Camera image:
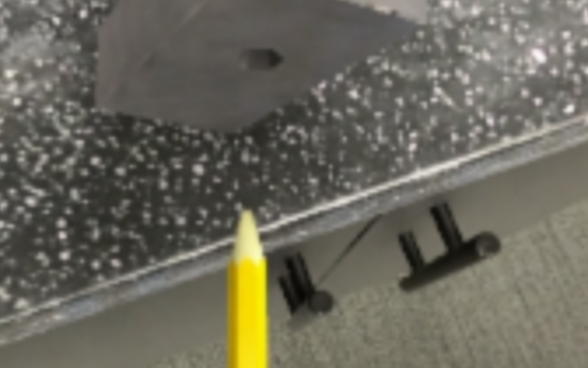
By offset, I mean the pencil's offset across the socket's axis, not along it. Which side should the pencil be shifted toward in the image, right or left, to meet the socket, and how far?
Right, 2 mm
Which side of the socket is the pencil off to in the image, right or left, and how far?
Left, 2 mm
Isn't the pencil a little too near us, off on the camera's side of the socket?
No
